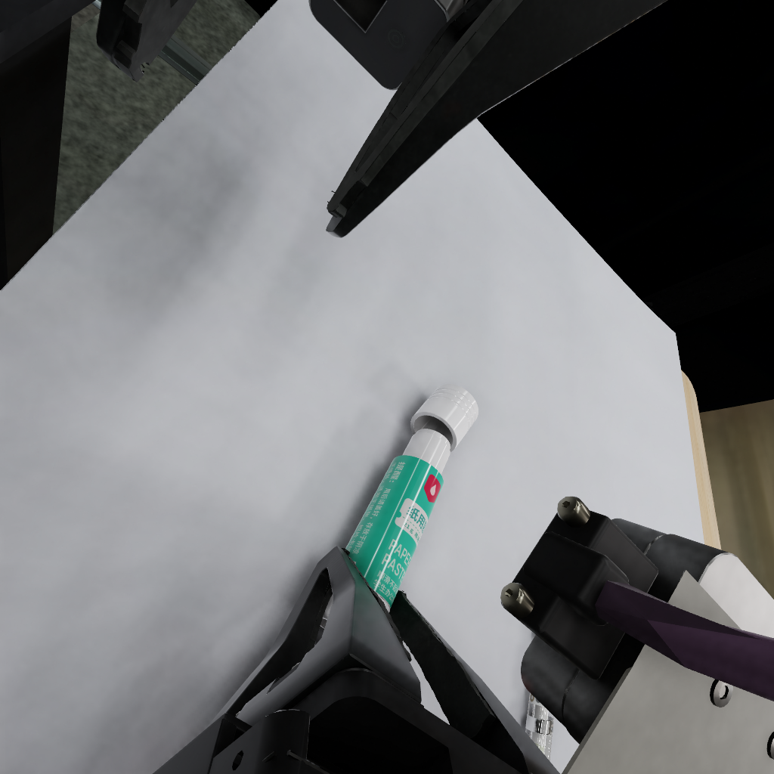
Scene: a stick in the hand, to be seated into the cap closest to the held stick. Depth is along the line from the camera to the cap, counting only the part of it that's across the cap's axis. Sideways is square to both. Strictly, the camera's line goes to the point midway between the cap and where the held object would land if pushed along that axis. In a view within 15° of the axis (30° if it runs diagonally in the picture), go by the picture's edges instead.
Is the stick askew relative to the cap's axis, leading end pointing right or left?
Left
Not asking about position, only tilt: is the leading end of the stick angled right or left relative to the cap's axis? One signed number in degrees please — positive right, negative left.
-9.9
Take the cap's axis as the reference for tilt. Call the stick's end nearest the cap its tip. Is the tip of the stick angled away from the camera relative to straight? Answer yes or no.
no
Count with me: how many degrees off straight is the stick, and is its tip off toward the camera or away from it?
5.0 degrees, toward the camera.
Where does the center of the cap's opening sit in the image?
(432, 433)
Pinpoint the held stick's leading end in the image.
(432, 441)
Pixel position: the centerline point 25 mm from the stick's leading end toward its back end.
(412, 483)
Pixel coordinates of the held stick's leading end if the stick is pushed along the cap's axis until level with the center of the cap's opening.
(436, 436)
